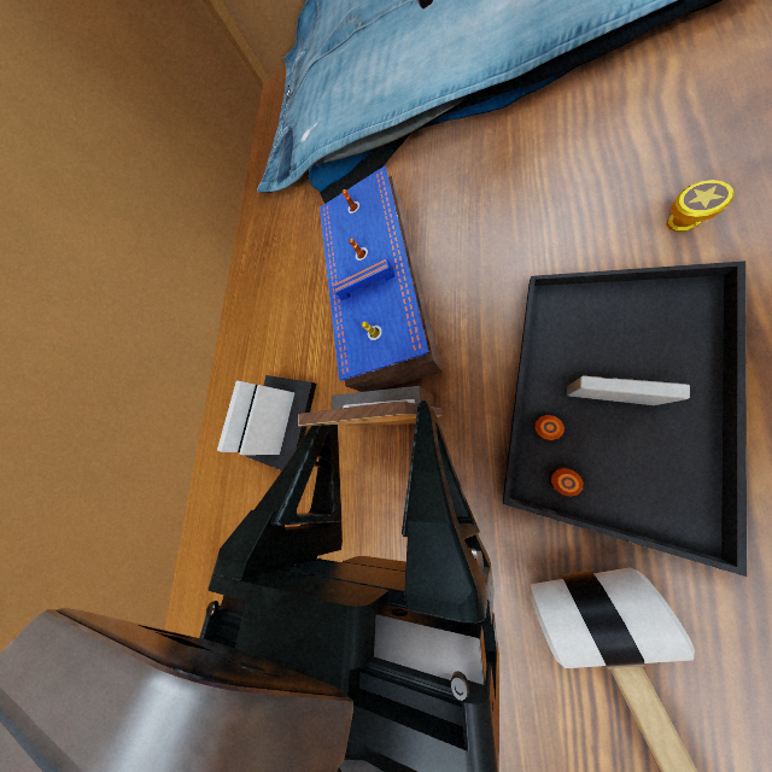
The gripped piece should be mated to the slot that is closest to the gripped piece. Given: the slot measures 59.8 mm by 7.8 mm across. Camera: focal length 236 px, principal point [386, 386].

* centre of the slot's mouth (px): [376, 407]
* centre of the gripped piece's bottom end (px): [408, 415]
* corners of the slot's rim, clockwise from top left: [348, 405], [407, 400], [407, 409], [348, 413]
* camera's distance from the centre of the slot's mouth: 21.8 cm
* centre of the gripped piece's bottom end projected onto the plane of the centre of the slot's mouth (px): [409, 416]
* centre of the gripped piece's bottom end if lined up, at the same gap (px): [375, 407]
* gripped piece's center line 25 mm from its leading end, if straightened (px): [397, 413]
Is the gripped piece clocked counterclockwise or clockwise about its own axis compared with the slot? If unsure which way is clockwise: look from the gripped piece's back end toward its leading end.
counterclockwise
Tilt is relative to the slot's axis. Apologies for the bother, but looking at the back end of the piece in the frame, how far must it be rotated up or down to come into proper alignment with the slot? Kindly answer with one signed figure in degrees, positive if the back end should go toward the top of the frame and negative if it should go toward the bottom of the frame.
+3.7°
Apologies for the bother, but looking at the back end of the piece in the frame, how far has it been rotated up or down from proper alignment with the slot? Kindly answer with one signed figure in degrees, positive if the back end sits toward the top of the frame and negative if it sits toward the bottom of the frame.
-3.7°
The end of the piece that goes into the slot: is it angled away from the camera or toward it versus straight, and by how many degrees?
Away from the camera, 2.2°
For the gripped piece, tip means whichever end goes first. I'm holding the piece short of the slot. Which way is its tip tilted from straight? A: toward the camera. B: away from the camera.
B
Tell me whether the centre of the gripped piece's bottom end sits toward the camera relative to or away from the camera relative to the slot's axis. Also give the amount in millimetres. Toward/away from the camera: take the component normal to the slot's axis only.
32.4 mm toward
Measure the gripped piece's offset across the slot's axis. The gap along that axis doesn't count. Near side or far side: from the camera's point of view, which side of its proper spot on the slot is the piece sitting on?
Near side
